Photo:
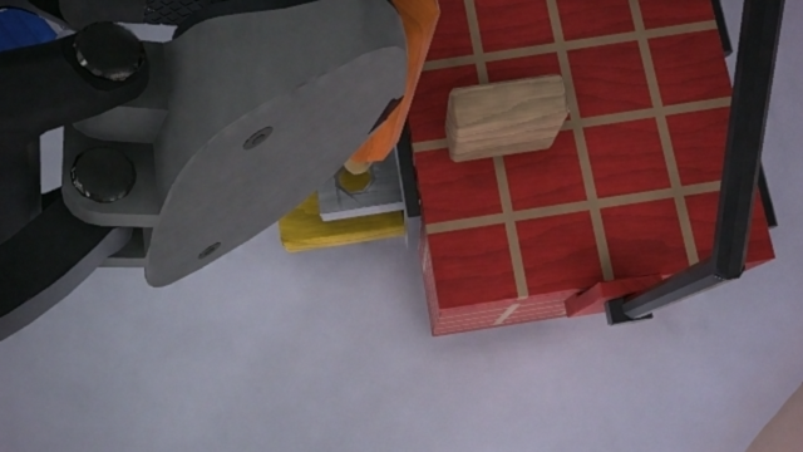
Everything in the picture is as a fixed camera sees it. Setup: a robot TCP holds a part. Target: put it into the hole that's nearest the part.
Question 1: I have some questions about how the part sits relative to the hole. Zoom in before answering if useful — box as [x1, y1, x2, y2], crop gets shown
[310, 110, 440, 240]
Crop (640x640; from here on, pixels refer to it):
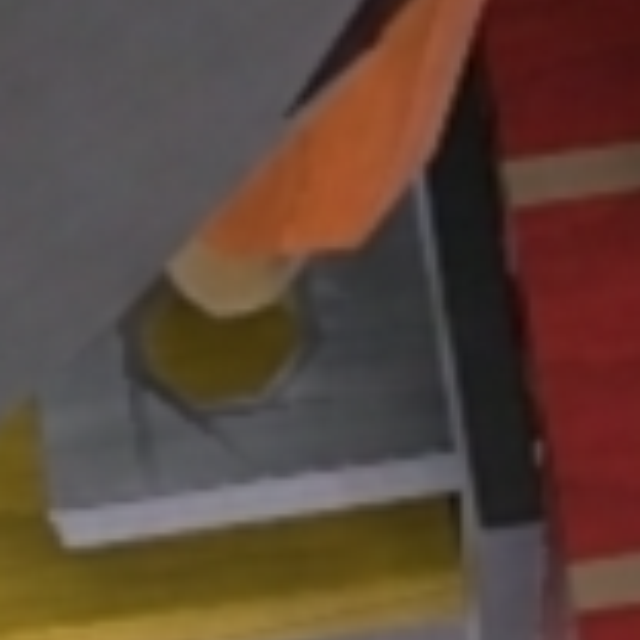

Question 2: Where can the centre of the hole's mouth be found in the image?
(217, 321)

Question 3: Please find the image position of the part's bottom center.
(223, 282)

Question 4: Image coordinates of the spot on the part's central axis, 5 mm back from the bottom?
(235, 231)

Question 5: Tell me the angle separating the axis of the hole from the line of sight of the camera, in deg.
16°

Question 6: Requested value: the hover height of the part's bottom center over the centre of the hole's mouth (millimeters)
11.2 mm

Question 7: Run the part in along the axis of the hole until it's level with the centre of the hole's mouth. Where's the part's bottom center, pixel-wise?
(237, 351)

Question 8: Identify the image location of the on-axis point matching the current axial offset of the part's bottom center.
(201, 250)

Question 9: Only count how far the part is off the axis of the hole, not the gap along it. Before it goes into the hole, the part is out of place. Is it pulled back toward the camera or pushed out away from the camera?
Pulled back

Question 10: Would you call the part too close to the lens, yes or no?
Yes

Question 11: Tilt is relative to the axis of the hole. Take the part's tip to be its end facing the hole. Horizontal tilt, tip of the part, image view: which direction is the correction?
Right

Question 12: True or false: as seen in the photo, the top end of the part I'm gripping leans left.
False

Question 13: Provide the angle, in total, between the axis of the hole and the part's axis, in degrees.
13°
